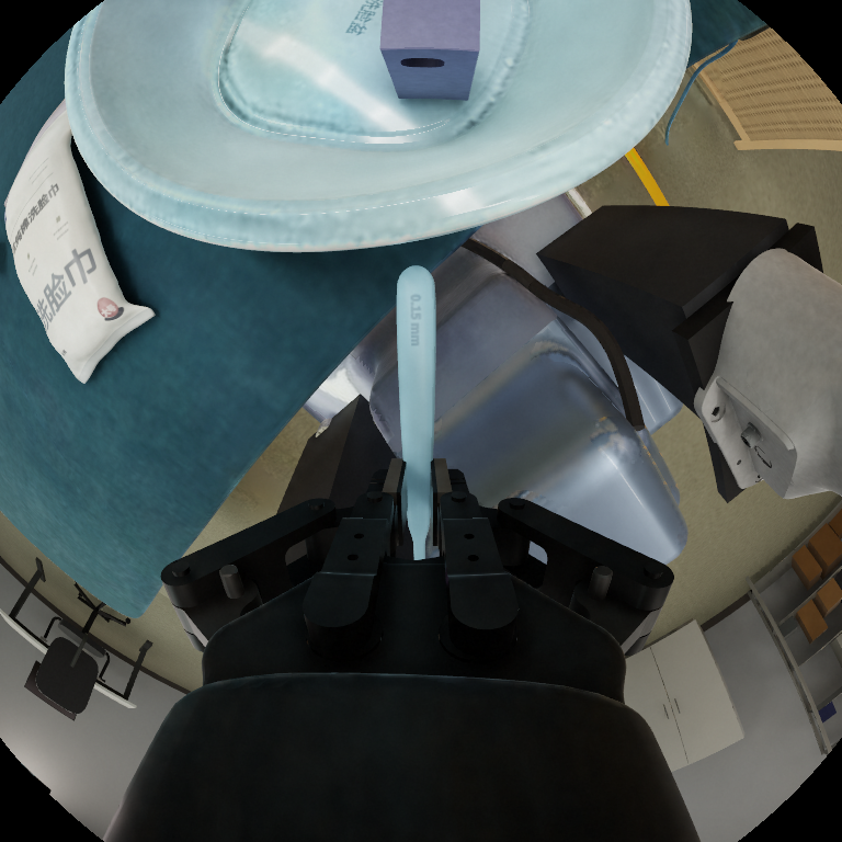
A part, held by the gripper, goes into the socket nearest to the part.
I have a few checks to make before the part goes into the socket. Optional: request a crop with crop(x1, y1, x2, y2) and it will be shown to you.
crop(170, 0, 690, 520)
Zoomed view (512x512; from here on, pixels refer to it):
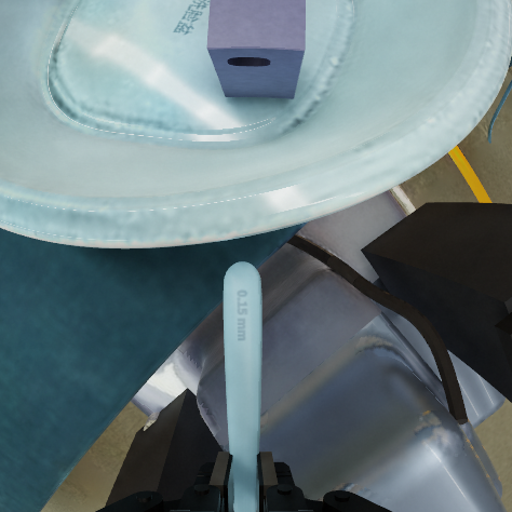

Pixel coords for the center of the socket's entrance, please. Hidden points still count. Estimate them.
(249, 61)

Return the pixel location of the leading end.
(242, 261)

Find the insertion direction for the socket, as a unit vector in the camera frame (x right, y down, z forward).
[0.03, -0.86, -0.51]

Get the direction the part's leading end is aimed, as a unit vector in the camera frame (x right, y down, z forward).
[0.02, -0.96, -0.28]

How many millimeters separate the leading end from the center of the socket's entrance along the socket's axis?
86.5 mm

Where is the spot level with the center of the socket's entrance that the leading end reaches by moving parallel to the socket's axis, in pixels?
(249, 59)

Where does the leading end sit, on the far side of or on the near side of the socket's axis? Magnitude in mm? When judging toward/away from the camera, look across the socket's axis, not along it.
near side, 2.0 mm

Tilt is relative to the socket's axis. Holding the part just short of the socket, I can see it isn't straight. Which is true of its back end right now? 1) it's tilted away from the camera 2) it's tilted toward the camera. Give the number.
2

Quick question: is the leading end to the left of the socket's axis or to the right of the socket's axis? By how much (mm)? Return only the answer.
right, 0.3 mm
